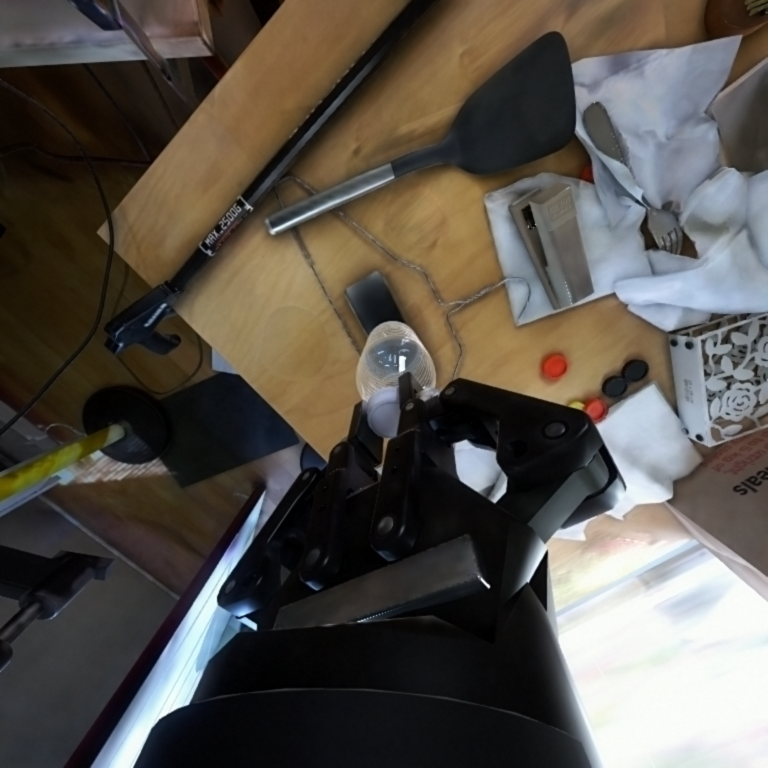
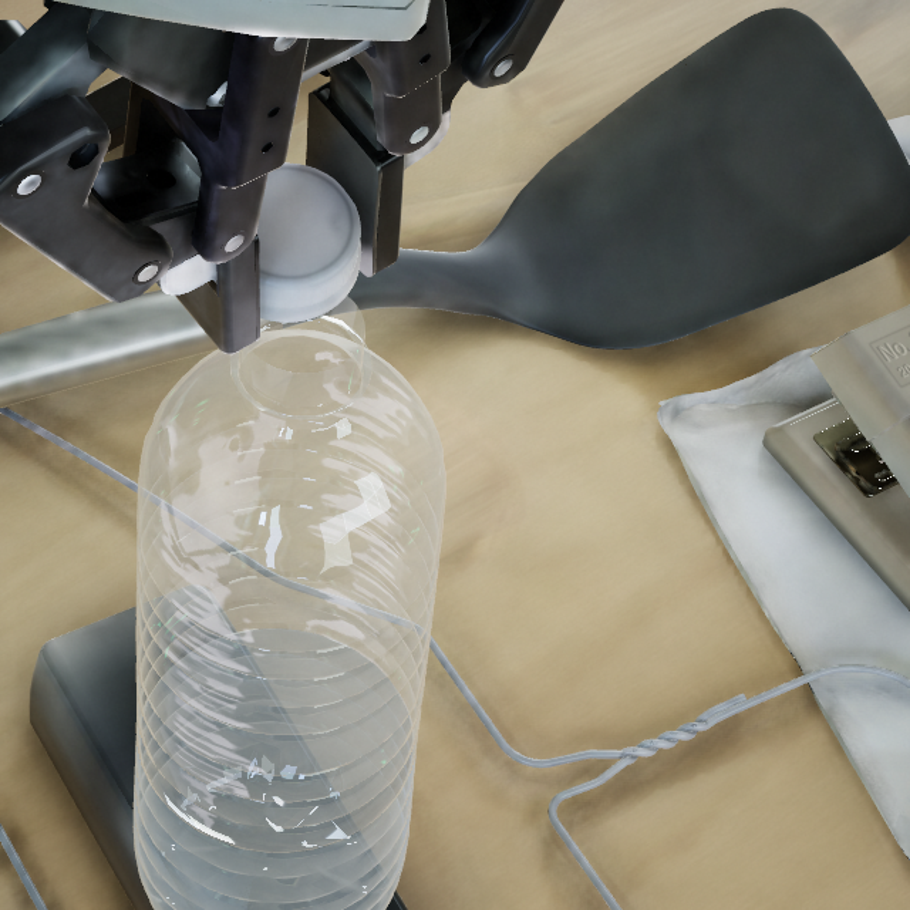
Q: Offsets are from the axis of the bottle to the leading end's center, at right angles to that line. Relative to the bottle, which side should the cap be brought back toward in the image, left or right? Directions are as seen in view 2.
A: Right
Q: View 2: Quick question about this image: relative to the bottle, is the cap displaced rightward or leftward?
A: It's displaced leftward.
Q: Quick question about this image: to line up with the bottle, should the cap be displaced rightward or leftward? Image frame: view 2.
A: It should be displaced rightward.
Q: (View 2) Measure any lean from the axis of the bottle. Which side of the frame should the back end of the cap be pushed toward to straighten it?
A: Left
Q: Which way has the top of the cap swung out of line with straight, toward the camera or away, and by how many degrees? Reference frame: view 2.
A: Toward the camera, 13°
